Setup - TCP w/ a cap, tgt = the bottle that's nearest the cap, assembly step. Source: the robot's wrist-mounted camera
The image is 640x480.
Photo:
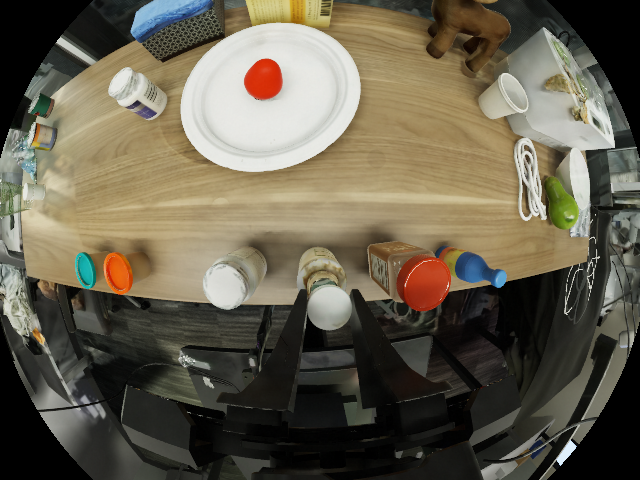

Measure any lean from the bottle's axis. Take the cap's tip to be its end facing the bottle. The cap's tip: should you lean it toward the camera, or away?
toward
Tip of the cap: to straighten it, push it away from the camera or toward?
Toward
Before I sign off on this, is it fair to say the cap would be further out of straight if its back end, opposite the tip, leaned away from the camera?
No
